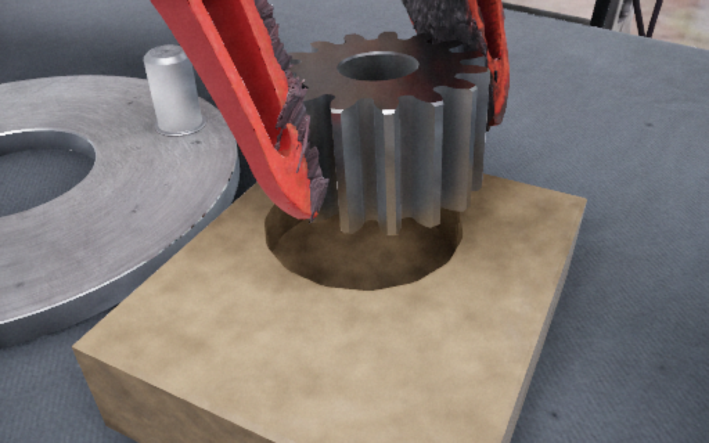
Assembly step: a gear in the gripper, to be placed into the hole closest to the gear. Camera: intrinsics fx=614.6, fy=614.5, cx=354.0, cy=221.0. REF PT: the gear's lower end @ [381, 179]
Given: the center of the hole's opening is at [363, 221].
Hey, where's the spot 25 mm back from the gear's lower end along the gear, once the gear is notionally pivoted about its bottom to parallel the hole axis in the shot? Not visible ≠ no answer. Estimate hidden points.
[383, 69]
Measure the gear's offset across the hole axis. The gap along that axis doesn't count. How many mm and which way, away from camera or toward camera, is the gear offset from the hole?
2 mm away from the camera.
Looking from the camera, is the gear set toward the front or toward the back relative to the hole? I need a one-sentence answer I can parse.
It is set toward the back.
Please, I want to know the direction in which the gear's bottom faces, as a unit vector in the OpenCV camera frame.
[0.06, 0.82, 0.56]
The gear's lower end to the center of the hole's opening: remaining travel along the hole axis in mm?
10 mm
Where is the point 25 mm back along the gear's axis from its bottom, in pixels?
[377, 67]
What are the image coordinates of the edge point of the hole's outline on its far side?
[364, 168]
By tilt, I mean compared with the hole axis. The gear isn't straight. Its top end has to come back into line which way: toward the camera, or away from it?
toward
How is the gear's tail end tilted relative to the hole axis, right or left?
Left
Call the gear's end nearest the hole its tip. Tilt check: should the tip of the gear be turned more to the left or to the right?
left
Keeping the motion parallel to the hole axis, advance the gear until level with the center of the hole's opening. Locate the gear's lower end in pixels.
[381, 215]
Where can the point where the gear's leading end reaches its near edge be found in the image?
[382, 237]
